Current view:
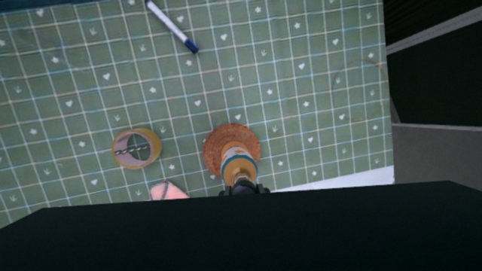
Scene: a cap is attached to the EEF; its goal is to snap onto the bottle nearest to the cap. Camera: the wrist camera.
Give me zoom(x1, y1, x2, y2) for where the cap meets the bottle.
zoom(190, 130, 290, 230)
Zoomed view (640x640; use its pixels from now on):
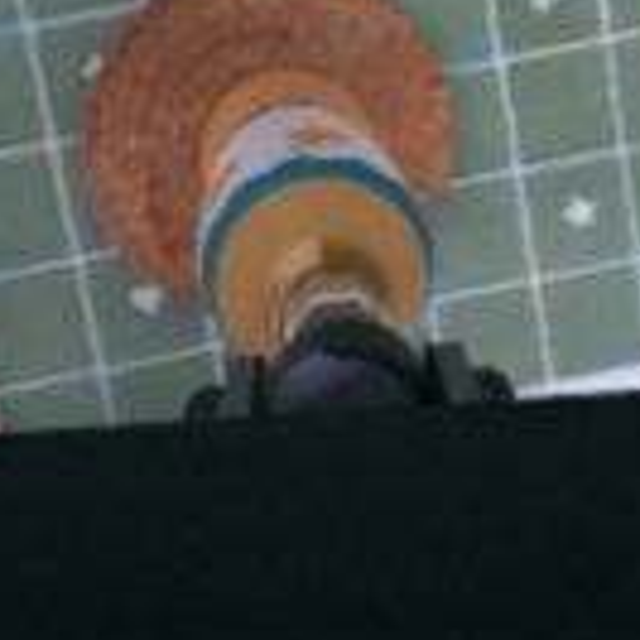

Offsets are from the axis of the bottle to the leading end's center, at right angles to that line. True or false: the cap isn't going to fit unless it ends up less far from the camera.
False

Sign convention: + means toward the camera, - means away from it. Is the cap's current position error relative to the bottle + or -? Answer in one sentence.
The error is +.

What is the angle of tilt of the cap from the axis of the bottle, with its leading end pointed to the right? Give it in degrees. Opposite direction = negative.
+4

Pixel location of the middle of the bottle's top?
(338, 344)

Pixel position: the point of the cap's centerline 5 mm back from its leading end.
(347, 400)

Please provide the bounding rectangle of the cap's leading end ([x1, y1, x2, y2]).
[268, 313, 424, 460]

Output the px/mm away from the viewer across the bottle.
4.3

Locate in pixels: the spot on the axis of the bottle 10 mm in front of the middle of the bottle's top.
(344, 364)

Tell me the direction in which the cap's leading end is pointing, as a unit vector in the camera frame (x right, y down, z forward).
[-0.03, -0.14, 0.99]

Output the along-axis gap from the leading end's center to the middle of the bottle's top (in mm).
33.9 mm

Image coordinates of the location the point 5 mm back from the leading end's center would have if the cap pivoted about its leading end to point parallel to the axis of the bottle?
(349, 400)

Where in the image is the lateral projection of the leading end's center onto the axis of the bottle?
(358, 418)

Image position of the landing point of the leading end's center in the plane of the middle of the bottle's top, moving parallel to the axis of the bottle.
(328, 318)
